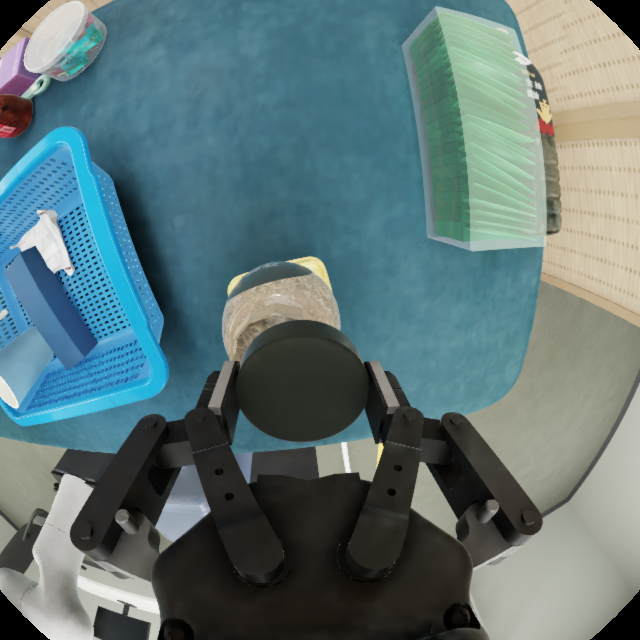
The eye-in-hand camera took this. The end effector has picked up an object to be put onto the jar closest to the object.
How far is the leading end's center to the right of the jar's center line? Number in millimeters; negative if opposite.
12
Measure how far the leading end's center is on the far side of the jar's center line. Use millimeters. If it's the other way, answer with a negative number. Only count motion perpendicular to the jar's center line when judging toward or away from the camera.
2
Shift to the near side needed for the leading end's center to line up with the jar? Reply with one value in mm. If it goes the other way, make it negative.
2
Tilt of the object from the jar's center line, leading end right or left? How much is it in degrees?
1° right
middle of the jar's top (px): [279, 360]
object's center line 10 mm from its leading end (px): [302, 385]
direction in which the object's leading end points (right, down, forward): [-0.08, -0.39, 0.92]
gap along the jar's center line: 12 mm
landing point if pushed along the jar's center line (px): [300, 363]
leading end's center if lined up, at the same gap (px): [279, 372]
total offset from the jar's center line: 12 mm
